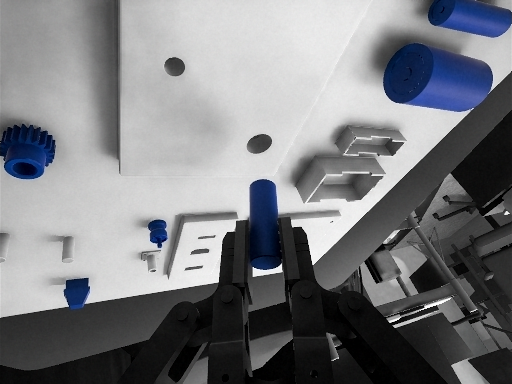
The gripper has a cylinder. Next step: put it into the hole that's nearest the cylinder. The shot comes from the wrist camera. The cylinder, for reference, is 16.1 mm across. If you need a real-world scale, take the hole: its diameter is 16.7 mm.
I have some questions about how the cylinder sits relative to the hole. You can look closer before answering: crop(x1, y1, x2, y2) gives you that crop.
crop(190, 100, 360, 270)
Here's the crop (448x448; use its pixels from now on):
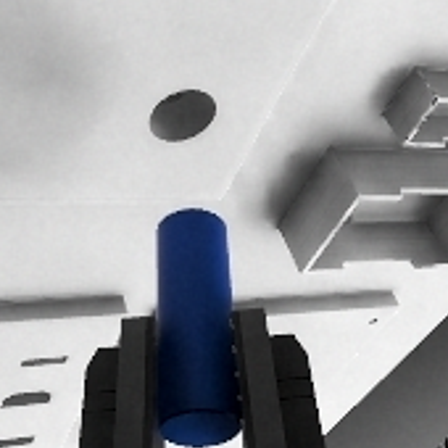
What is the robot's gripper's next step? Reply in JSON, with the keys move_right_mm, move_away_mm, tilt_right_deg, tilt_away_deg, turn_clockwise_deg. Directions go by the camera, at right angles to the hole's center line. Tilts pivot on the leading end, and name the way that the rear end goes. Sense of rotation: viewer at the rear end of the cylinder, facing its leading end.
{"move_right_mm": 8.0, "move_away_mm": -5.1, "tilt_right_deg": 14, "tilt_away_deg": 8, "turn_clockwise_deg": 0}
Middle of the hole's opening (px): (182, 116)
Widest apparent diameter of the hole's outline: 70 px
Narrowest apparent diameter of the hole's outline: 47 px
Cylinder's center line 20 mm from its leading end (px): (194, 302)
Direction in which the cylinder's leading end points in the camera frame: [-0.02, -0.78, 0.63]
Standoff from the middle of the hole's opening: 28.2 mm
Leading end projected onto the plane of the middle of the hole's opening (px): (157, 142)
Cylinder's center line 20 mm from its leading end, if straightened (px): (219, 302)
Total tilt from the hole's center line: 16°
